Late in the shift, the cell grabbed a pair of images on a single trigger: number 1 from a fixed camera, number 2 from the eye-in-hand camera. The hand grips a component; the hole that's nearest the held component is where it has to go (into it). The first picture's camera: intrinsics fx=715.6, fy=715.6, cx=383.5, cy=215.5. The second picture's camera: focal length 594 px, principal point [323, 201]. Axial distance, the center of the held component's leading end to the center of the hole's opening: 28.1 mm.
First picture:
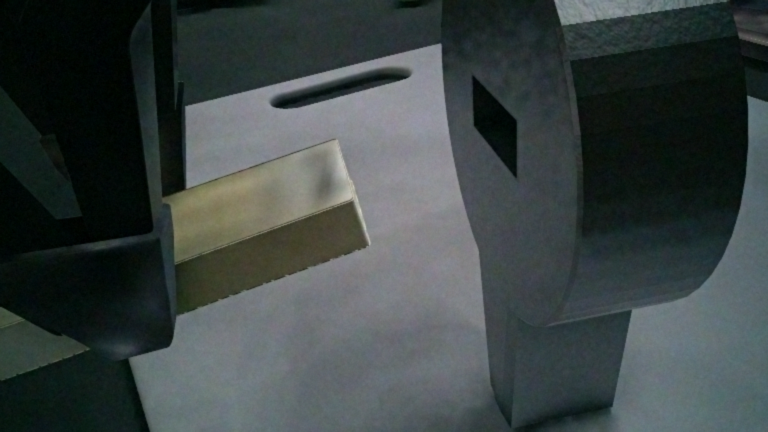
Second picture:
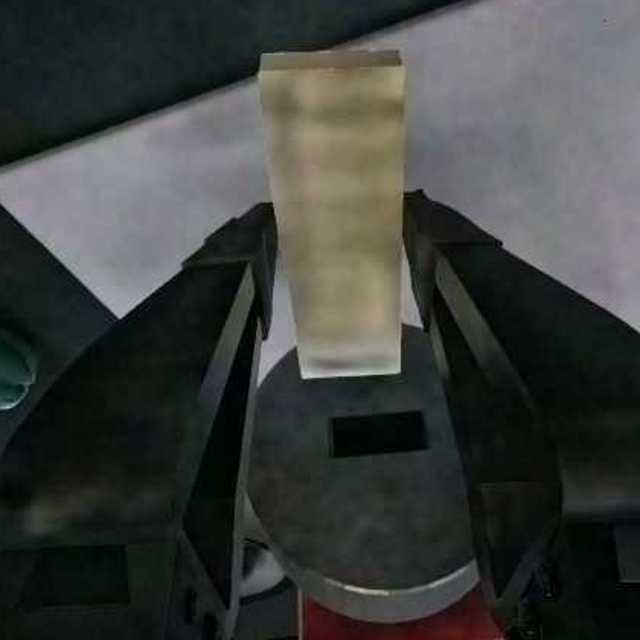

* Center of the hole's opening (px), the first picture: [493, 123]
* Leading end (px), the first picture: [353, 188]
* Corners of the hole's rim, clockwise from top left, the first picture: [472, 74], [516, 120], [516, 179], [473, 125]
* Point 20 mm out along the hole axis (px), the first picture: [388, 140]
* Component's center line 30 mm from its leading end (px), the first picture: [195, 243]
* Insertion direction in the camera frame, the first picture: [0.98, -0.17, 0.12]
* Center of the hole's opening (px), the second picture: [378, 433]
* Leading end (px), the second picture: [350, 362]
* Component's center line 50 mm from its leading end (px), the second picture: [340, 191]
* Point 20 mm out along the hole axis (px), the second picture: [377, 396]
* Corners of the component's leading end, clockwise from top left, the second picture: [302, 350], [396, 345], [400, 374], [301, 380]
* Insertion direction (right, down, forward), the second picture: [0.07, 0.74, 0.67]
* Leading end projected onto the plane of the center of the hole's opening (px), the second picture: [354, 417]
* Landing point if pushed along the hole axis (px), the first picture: [504, 163]
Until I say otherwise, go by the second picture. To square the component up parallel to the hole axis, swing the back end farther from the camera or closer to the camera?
Closer
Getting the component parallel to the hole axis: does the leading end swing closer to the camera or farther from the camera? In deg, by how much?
Farther, 11 degrees
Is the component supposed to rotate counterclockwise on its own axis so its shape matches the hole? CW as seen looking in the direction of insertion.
Yes
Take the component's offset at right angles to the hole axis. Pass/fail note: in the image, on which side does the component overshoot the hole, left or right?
Left
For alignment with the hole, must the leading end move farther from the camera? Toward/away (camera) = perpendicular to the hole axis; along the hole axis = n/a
No
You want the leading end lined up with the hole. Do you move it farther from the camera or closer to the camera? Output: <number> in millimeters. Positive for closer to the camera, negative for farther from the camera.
5.0
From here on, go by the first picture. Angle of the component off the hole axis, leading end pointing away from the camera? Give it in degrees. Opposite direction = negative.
-6
